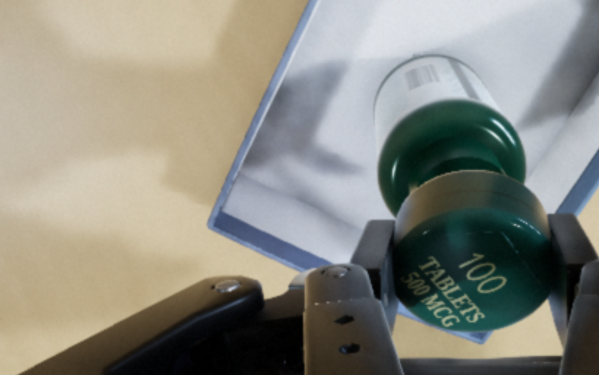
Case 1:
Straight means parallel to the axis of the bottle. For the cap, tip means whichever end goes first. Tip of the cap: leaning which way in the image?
Right
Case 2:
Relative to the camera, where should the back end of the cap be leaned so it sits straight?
Toward the camera
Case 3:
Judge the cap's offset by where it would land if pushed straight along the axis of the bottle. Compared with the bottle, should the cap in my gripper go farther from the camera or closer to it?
It should go farther from the camera.
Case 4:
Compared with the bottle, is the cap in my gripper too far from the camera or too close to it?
It's too close to the camera.
